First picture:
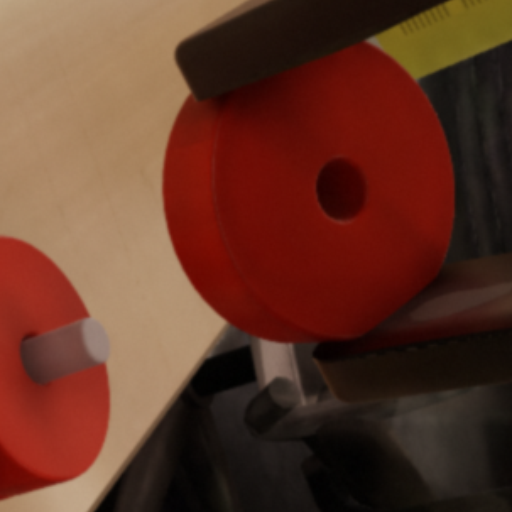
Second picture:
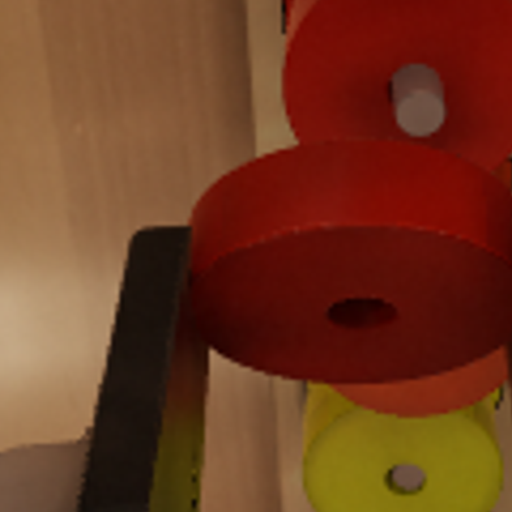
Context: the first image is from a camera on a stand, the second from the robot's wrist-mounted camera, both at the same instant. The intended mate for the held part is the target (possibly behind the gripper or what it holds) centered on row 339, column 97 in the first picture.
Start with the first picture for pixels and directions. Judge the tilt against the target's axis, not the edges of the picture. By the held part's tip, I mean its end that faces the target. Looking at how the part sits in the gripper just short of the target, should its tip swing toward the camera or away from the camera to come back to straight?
Its tip should swing 29.1° toward the camera.
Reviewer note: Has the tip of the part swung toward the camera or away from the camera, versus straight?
The tip has swung 29.1° away from the camera.
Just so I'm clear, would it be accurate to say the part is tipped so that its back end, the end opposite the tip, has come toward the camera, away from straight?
Yes
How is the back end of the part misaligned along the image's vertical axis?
Tilted down
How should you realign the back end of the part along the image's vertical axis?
Tilt it up
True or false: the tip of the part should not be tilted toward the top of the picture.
True
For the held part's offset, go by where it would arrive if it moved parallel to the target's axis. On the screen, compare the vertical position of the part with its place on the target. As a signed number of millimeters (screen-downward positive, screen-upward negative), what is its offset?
-9 mm
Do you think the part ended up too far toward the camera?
Yes
